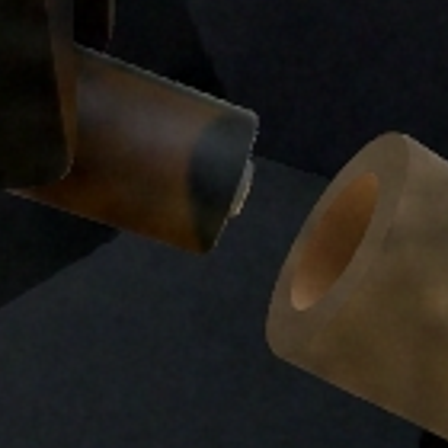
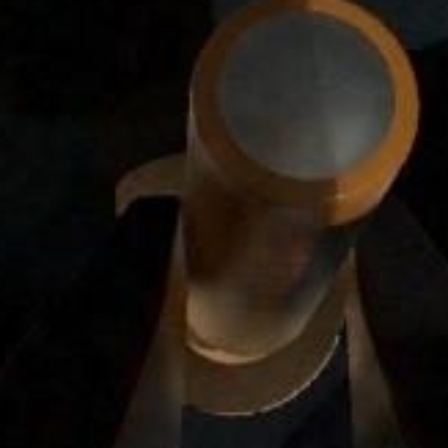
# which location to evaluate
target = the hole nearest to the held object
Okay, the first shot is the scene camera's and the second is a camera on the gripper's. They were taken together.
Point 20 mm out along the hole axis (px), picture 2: (256, 284)
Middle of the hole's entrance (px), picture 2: (236, 286)
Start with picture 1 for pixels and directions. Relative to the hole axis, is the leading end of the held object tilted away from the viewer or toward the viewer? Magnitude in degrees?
6° toward
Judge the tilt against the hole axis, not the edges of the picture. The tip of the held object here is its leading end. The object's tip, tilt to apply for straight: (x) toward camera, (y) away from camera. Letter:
y
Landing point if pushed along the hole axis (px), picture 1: (332, 240)
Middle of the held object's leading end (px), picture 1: (245, 190)
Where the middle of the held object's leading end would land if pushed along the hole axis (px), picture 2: (238, 284)
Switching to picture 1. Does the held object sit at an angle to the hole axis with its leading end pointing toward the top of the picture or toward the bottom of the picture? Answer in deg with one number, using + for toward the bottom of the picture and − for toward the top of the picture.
-10
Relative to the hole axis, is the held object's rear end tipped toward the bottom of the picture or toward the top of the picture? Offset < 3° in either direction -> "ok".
Down
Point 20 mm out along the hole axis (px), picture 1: (144, 132)
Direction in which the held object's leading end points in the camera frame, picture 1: [0.90, 0.32, 0.30]
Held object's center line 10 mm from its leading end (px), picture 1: (138, 152)
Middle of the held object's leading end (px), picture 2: (247, 283)
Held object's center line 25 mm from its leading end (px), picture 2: (269, 211)
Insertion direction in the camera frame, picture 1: [0.79, 0.47, 0.39]
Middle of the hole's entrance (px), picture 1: (333, 240)
